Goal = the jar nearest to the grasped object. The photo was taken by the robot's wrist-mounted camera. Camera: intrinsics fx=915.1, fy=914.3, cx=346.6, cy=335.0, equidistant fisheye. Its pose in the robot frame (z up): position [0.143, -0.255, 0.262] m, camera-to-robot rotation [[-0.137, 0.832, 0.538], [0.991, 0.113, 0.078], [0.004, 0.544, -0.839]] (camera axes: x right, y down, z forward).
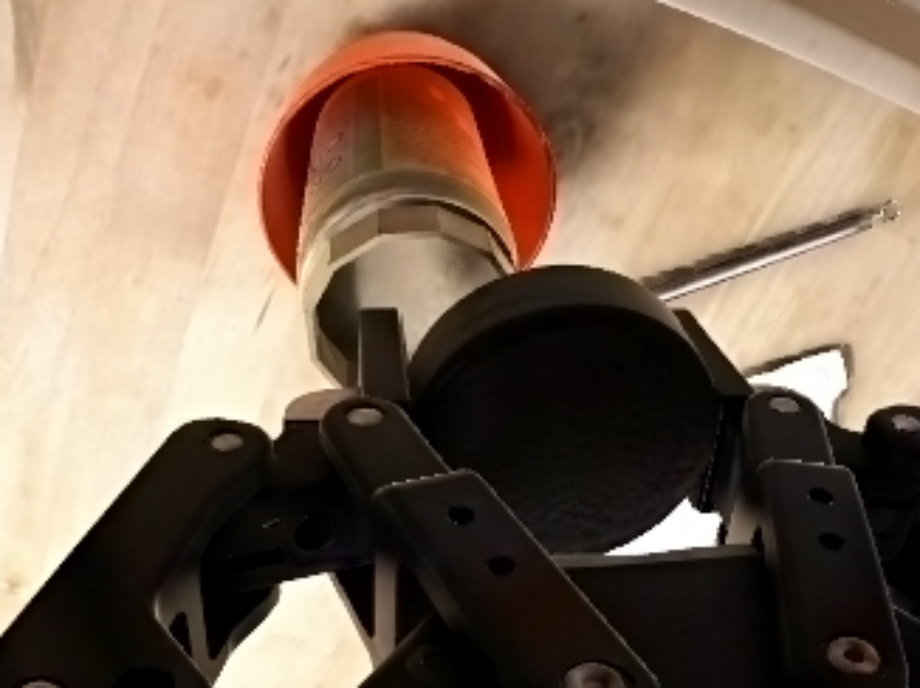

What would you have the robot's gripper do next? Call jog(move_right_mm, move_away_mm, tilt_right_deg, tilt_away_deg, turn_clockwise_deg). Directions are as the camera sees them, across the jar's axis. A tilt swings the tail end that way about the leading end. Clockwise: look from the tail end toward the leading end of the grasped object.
jog(-20.7, 1.8, -1, 4, 0)
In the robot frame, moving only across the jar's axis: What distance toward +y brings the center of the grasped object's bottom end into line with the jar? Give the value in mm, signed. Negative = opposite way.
-18.4
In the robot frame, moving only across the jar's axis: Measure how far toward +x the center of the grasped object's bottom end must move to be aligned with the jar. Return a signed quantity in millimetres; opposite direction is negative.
9.5
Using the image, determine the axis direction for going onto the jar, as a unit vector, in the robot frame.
[0.00, 0.00, -1.00]
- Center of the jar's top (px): (414, 328)
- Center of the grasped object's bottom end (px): (549, 397)
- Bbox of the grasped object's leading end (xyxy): [400, 260, 689, 512]
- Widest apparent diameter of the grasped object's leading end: 297 px
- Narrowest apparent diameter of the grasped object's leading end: 244 px
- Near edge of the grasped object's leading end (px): (526, 264)
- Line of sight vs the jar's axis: 33°
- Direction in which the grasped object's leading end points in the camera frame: [0.00, -0.48, 0.88]
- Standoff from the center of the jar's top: 31.7 mm
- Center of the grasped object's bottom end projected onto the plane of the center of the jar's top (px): (518, 298)
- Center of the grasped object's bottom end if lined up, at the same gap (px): (427, 432)
